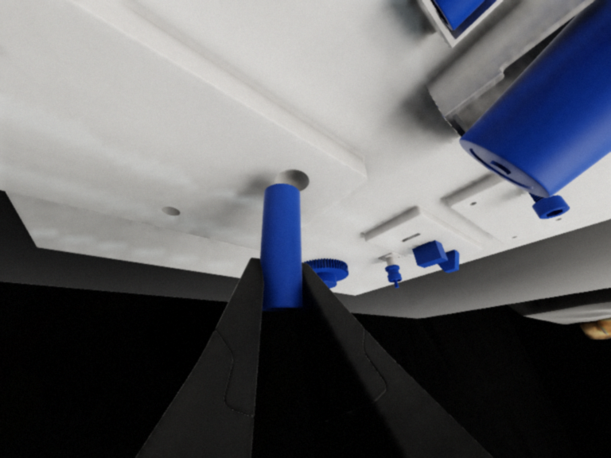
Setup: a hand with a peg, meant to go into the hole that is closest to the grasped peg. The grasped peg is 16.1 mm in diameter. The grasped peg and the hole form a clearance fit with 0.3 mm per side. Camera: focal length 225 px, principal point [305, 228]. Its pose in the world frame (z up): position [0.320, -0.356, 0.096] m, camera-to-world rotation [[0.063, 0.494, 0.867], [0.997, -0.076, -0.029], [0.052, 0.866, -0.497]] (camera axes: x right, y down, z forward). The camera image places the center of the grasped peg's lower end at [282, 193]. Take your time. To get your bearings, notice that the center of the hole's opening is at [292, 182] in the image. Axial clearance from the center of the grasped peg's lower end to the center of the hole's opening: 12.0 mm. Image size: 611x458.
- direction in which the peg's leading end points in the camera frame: [-0.03, -0.91, 0.42]
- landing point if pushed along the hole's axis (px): [282, 173]
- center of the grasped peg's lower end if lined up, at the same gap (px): [292, 201]
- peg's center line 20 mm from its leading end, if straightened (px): [282, 232]
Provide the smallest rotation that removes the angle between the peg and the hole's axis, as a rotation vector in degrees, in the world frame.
[-2, -5, 0]
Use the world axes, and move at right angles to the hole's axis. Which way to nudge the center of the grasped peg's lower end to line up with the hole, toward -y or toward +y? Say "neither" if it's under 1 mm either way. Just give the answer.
+y
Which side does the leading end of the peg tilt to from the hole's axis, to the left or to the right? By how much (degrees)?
1° right
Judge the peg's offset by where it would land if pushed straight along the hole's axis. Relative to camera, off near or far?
Near
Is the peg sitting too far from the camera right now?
No
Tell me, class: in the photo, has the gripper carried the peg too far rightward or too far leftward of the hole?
It has carried it too far leftward.
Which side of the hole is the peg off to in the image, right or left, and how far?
Left, 5 mm
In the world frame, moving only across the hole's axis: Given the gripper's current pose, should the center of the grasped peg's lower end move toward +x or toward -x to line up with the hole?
+x
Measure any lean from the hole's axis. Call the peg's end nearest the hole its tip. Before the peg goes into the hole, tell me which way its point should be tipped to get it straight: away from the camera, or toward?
Away
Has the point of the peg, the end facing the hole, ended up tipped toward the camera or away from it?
Toward the camera
